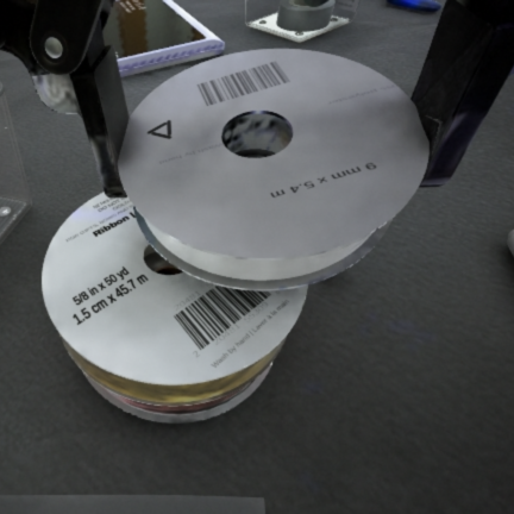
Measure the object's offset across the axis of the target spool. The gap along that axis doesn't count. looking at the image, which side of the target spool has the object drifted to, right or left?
right
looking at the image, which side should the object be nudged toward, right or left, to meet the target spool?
left
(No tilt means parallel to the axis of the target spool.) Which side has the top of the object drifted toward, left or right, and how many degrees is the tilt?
Left, 4.6°
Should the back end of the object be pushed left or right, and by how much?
Right, 4.6°
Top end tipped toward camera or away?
toward
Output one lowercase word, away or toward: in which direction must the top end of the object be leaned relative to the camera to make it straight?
away
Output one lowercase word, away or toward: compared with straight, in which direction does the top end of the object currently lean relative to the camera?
toward
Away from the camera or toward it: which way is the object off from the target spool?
away
